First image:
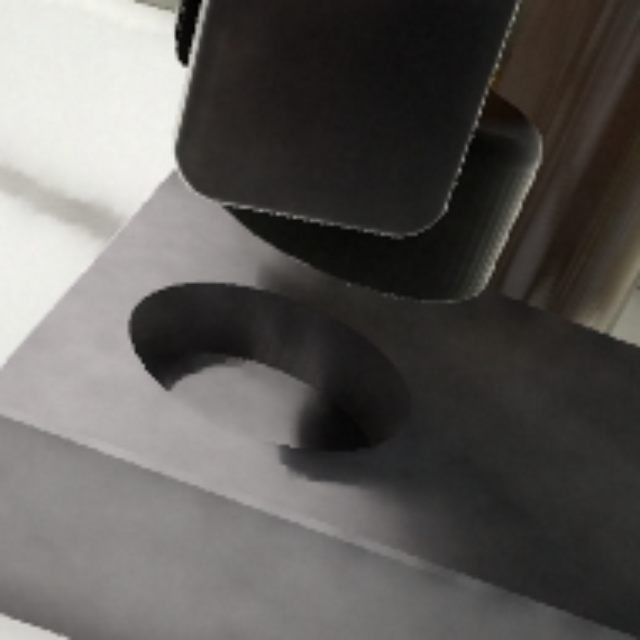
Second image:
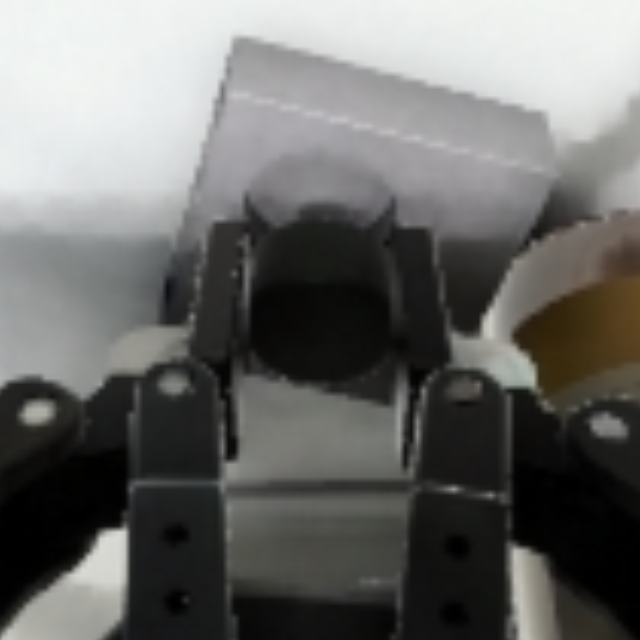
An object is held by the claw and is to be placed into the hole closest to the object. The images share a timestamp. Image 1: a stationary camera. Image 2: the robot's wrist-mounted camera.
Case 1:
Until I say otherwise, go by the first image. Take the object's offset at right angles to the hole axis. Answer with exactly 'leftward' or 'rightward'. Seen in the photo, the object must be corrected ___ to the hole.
leftward

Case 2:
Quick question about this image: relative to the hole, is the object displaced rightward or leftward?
It's displaced rightward.

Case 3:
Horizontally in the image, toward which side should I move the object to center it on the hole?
The left.

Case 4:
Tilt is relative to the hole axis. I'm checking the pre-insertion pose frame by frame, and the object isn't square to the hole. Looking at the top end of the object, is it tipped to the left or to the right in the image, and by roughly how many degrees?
To the right, about 2°

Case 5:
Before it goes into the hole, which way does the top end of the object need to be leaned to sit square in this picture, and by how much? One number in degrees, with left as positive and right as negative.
2°
